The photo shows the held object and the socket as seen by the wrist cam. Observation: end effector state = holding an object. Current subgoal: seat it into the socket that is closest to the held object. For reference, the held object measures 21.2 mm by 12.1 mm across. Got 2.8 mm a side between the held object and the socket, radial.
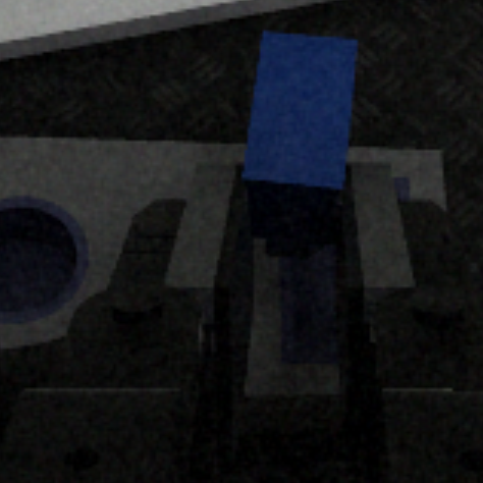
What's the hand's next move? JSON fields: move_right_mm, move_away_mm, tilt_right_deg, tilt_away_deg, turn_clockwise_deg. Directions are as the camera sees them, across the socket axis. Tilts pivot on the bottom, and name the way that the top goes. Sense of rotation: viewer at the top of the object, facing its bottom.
{"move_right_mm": 9.1, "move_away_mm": 2.3, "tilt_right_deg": 4, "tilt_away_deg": 4, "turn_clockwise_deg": -7}

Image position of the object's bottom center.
(300, 203)

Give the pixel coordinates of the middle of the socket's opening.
(347, 266)

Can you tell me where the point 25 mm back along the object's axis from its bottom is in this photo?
(301, 116)

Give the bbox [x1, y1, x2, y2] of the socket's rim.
[289, 188, 410, 348]

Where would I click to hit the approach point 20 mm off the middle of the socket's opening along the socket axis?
(366, 205)

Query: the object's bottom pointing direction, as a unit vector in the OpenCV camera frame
[0.01, 0.48, 0.88]

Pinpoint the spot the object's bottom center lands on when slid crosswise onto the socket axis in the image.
(366, 205)

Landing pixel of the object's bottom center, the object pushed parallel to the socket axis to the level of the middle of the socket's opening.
(287, 264)
